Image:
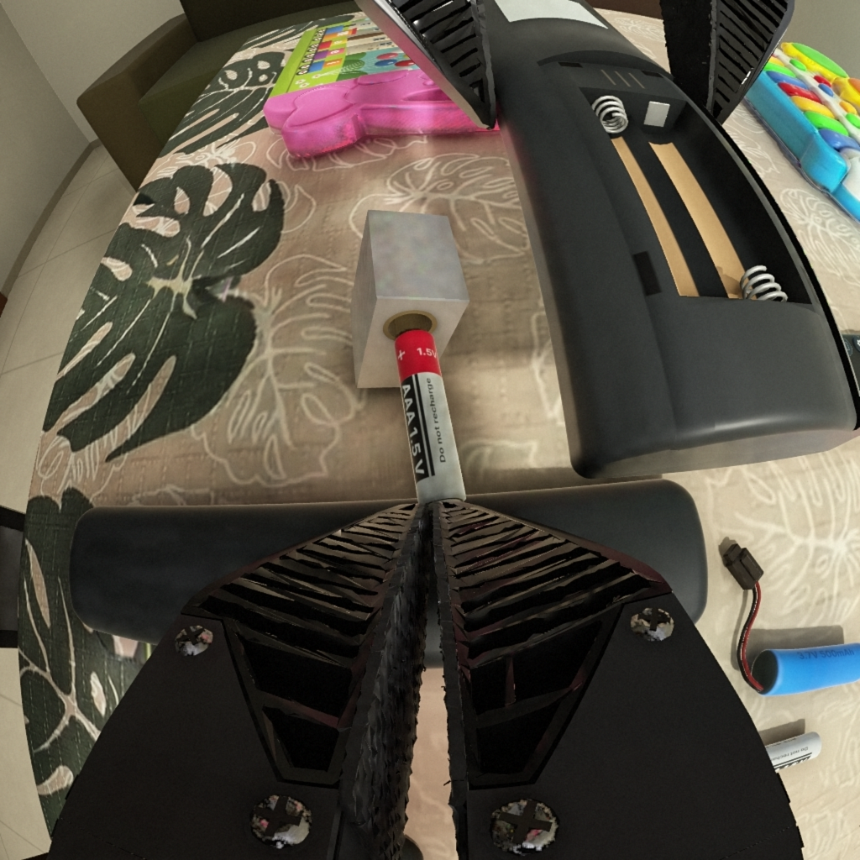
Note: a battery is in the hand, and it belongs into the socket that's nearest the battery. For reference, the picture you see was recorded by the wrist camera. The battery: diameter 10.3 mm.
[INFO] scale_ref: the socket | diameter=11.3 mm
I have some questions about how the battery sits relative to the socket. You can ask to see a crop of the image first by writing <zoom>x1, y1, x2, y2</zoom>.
<zoom>300, 250, 540, 490</zoom>
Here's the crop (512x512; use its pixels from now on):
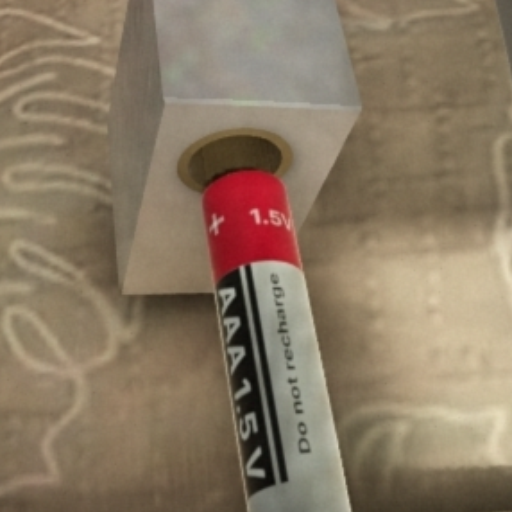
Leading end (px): (242, 187)
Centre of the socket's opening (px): (235, 163)
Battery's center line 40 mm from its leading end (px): (298, 504)
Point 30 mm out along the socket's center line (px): (271, 398)
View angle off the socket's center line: 55°
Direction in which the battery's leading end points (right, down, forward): [-0.16, -0.90, 0.41]
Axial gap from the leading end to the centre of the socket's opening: 1.8 mm
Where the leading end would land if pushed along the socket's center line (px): (240, 174)
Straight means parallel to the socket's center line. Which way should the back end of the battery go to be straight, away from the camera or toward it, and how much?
Away from the camera, 4 degrees.
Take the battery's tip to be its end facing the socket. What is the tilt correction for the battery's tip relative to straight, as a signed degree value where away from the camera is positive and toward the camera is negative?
-4°
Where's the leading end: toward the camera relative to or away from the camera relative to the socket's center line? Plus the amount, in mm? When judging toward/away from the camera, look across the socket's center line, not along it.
Away, 2.5 mm
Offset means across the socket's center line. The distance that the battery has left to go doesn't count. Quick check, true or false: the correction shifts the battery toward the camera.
True
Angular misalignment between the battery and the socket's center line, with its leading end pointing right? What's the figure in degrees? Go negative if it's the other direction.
-1
